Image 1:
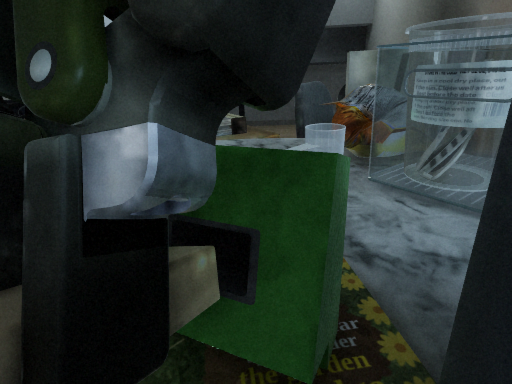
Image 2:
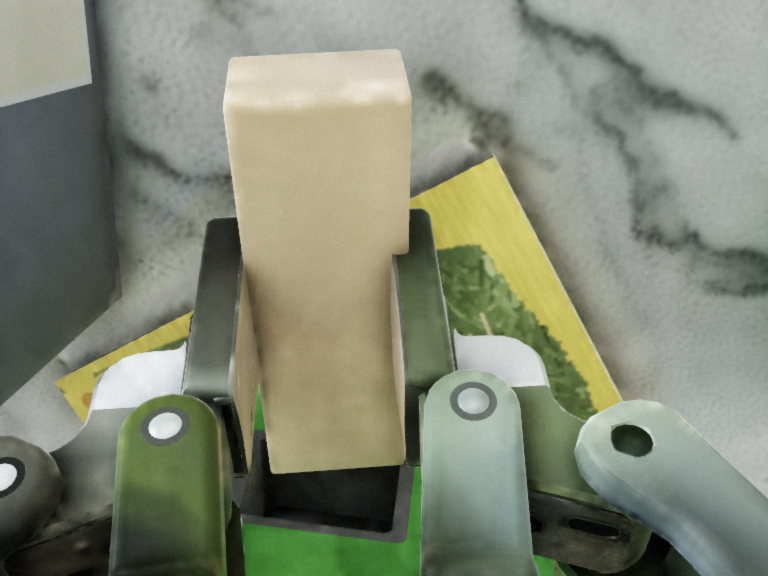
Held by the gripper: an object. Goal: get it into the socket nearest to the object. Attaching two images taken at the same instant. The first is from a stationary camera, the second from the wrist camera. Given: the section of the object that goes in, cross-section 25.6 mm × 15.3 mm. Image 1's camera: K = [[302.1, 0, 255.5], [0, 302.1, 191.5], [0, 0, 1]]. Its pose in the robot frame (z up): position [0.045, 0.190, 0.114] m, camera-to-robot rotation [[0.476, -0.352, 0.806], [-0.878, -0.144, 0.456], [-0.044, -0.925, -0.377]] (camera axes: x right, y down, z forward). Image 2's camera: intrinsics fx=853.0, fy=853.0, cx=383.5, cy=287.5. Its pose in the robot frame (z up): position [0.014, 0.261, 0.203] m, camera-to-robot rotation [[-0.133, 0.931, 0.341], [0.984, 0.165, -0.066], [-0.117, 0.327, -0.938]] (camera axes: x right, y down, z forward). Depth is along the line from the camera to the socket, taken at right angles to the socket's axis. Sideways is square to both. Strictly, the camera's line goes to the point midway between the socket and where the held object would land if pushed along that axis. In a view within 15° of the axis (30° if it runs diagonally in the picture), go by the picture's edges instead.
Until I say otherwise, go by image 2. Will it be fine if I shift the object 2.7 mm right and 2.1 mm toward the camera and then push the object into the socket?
No. That move goes the wrong way. Tilt the object's tail end 4 degrees right, pivoting on its leading end. Turn it 12 degrees clockwise, as seen from its tail end. Move the object 2.7 mm left and 2.1 mm toward the camera. Then push it straight in.
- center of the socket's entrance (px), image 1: (207,256)
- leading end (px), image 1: (180,271)
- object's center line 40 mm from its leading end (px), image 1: (40,337)
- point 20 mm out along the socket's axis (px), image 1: (163,275)
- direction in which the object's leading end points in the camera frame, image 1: [0.36, -0.03, 0.93]
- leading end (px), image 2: (336,440)
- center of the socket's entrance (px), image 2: (322,482)
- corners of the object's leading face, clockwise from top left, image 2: (272,415), (398,406), (404,466), (269,476)
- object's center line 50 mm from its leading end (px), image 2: (316,226)
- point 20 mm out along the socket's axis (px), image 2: (321,411)
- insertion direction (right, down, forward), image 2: [-0.04, 0.79, 0.61]
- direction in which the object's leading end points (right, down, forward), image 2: [0.03, 0.78, 0.63]
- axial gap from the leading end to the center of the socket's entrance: 10.0 mm
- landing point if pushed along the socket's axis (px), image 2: (336,474)
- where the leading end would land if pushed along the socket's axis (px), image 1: (200,262)
